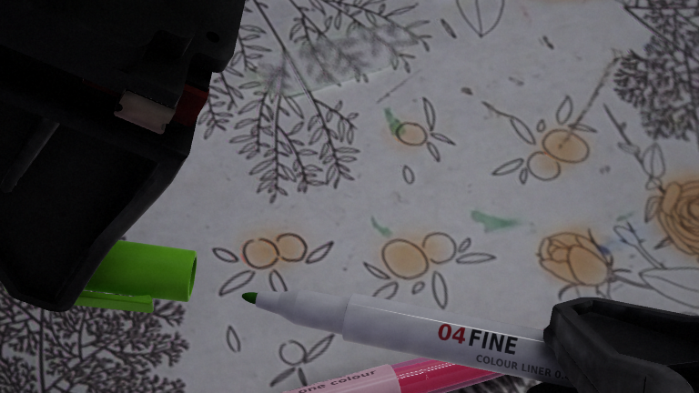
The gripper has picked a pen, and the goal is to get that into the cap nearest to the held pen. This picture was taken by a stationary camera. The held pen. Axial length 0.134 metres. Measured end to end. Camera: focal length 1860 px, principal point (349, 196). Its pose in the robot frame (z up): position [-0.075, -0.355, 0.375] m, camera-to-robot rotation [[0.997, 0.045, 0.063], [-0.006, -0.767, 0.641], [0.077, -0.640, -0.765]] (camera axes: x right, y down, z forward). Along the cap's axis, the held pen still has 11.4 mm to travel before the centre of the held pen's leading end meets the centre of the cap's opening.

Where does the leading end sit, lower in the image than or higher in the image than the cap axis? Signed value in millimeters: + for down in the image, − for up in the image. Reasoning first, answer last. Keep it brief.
Leading end at (241, 295), cap at (192, 276)
Gap along the axis ≈ 11.4 mm
Pushed straight in, it lands at (188, 288)
Its miss has a component of 12.3 px down in the image
Scale that way ≈ 4.71 px/mm
Offset = 12.3 / 4.71 = 2.6 mm
Answer: 2.6
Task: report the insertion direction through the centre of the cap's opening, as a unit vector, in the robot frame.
[-0.99, 0.11, 0.00]
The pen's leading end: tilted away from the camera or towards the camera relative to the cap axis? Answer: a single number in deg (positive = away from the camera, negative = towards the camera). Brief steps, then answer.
If it were straight, the pen would be seen about 87° from end-on
It's seen about 75° from end-on
Its rear end leans 87 - 75 = 12° towards the camera, so its leading end points away from the camera
Answer: 12
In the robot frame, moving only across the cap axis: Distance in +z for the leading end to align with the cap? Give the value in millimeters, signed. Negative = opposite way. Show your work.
Move down in the image ≈ -2.6 mm, along [-0.09, -0.80, -0.60]
Move away from the camera ≈ 5.3 mm, along [0.07, 0.60, -0.80]
z: -2.6 × -0.6 + 5.3 × -0.8 = -2.7 mm
Answer: -2.7
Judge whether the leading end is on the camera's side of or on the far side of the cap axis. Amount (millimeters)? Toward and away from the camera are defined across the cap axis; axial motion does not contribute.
Hard to tell from this view: somewhere between 12.0 mm to the camera's side and 2.0 mm to the camera's side. A closer look or another angle would help.
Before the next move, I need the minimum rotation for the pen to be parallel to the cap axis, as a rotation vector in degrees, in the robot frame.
[1, 7, 10]
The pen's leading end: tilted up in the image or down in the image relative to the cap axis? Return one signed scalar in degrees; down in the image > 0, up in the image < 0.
-4
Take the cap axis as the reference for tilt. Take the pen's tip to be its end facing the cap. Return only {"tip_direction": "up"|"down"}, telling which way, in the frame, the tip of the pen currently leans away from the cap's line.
{"tip_direction": "up"}
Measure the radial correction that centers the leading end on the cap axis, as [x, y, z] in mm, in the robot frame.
[0.6, 5.2, -2.7]
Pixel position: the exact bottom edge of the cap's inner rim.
(189, 296)
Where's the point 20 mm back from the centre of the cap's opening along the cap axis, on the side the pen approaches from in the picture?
(284, 288)
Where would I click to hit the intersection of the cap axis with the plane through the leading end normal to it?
(244, 283)
